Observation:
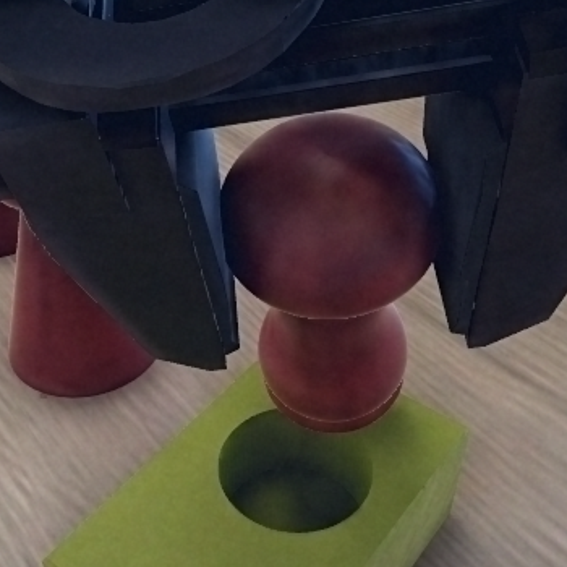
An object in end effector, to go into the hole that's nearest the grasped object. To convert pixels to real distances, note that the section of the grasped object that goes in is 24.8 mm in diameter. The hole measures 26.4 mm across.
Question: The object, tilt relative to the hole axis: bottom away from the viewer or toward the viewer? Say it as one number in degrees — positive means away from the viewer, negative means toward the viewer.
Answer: +19.6
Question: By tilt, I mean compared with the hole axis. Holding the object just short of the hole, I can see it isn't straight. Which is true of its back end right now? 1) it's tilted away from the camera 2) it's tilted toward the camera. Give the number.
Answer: 2
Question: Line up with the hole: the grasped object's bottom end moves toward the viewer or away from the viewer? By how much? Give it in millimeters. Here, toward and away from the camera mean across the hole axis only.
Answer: 13.9 mm toward
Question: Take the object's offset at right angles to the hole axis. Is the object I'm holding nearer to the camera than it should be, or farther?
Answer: It's farther than it should be.
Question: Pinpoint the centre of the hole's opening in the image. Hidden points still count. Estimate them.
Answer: (294,465)
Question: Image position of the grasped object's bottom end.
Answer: (332,368)
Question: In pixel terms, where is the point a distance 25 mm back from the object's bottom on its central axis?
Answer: (330,297)
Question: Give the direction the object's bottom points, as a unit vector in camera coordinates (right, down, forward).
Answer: [0.13, 0.50, 0.85]
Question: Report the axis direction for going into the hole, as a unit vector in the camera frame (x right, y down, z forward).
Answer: [0.04, 0.76, 0.65]
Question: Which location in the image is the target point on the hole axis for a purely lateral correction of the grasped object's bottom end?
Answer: (295,427)
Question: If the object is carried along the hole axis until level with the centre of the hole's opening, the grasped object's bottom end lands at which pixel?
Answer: (330,406)
